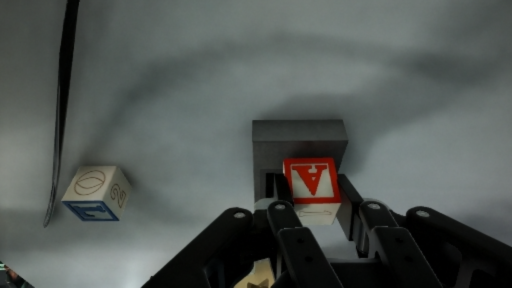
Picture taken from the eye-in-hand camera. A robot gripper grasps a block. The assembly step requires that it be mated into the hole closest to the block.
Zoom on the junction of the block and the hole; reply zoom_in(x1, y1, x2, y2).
zoom_in(190, 60, 380, 250)
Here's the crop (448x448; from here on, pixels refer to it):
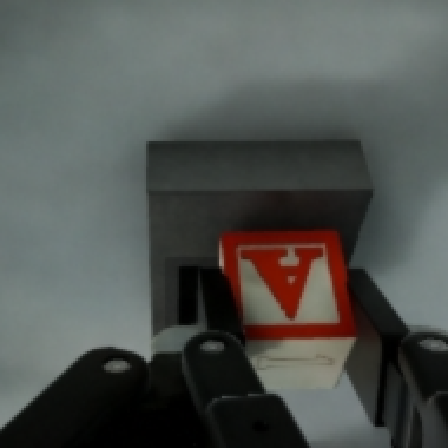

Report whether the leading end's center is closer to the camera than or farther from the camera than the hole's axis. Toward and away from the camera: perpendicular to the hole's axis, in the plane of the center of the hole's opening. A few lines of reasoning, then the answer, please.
Leading end at [273, 262], hole at [237, 301]
Gap along the axis ≈ 1.6 mm
Pushed straight in, it lands at [273, 257]
Its miss has a component of 40.5 px closer to the camera
Scale that way ≈ 2.02 px/mm
Offset = 40.5 / 2.02 = 20.0 mm
=> closer

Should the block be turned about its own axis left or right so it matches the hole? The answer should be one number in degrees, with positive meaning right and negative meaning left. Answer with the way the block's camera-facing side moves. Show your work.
Across its leading end, its midline runs from [218, 263] to [328, 260]
Matched to the hole, that would run from [218, 262] to [328, 261]
So it's rolled about 2° left
=> +2

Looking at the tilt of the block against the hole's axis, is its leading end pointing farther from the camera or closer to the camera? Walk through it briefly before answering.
If it were straight, the block would be seen about 54° from end-on
It's seen about 58° from end-on
Its back end leans 58 - 54 = 4° farther from the camera, so its leading end points closer to the camera
=> closer

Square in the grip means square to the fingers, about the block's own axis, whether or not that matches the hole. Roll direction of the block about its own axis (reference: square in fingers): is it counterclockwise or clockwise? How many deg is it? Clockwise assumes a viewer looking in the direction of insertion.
counterclockwise, 2°
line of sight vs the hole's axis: 57°
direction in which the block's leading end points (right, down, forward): [0.00, -0.79, 0.62]
